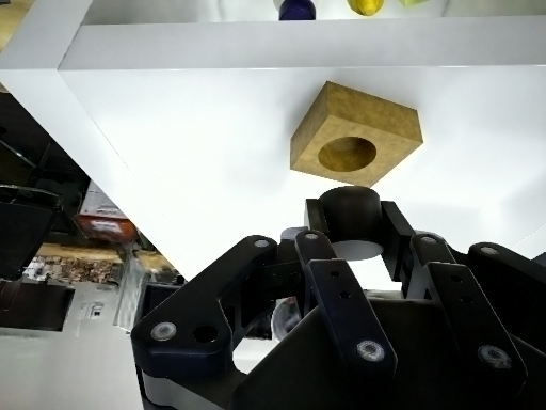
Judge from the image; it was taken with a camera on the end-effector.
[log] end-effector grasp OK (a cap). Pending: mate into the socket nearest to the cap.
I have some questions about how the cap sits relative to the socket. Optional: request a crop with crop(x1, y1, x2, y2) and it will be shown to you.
crop(250, 70, 440, 260)
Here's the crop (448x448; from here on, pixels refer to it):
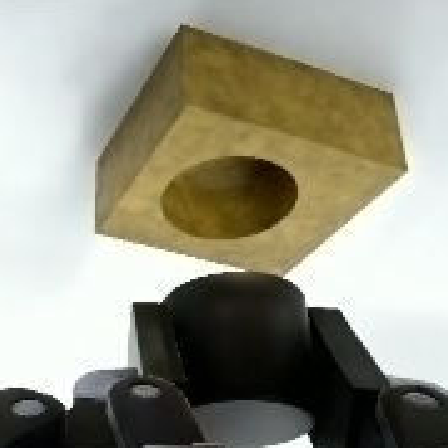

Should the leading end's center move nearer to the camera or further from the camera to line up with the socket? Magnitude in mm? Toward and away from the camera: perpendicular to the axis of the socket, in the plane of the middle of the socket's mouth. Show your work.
Leading end at [231, 307], socket at [228, 200]
Gap along the axis ≈ 30.9 mm
Pushed straight in, it lands at [223, 188]
Its miss has a component of 12.6 px nearer to the camera
Scale that way ≈ 2.66 px/mm
Offset = 12.6 / 2.66 = 4.7 mm
Answer: 4.7 mm further

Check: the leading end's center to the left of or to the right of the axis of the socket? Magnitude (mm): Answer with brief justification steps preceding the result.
Leading end at [231, 307], socket at [228, 200]
Gap along the axis ≈ 30.9 mm
Pushed straight in, it lands at [223, 188]
Its miss has a component of 3.4 px to the left
Scale that way ≈ 4.45 px/mm
Offset = 3.4 / 4.45 = 0.8 mm
Answer: 0.8 mm left

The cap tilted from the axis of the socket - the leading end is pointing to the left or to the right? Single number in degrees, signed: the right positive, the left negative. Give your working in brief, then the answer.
Leading end at [231, 307]
20 mm back along its center line: [236, 396]
If it were straight, that would be at [236, 395]
The difference has a component of 0.1 px to the right
At about 5.18 px/mm, that's 0.1 / 5.18 = 0.0 mm
Its rear end leans asin(0.0 / 20) = 0° that way
Answer: 0

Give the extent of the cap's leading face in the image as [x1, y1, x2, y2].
[158, 269, 306, 339]

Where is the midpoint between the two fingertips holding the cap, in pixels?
[227, 348]

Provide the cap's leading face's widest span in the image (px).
147

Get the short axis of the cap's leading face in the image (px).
69
